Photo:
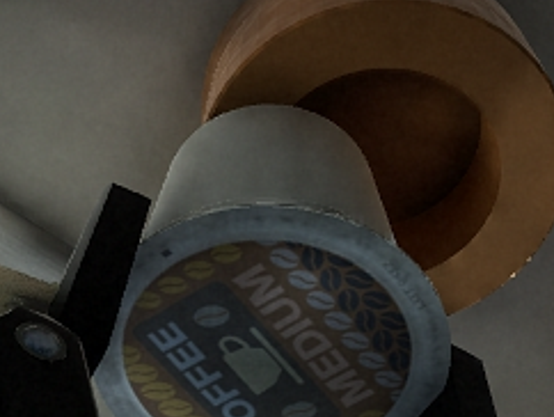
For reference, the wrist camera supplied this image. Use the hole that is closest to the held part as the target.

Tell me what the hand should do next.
Tilt the held part's rear end 4 degrees closer to the camera, pivoting on its leading end. Shift the held part 19.2 mm right and 0.8 mm closer to the camera. Then slide it straight in.
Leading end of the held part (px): (268, 196)
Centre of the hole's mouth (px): (378, 181)
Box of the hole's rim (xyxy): [259, 67, 500, 281]
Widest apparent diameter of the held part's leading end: 208 px
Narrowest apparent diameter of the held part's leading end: 178 px
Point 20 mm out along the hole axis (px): (387, 237)
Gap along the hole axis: 1.3 mm
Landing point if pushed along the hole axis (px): (268, 192)
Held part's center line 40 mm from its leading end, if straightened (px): (262, 324)
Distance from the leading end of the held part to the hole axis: 19.2 mm
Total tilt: 4 degrees
